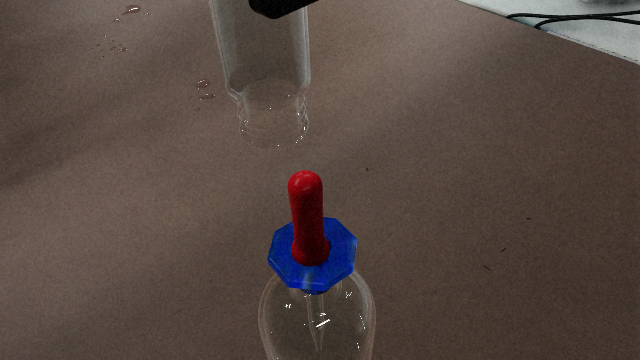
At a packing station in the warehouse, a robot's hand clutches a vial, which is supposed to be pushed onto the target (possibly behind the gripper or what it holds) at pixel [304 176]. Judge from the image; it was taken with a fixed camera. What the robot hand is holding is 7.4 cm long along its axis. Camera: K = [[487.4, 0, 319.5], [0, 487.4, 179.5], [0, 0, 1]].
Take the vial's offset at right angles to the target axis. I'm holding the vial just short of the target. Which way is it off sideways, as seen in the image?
Left.
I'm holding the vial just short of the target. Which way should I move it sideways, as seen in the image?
Right.
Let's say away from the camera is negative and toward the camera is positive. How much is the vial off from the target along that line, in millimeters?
-7 mm
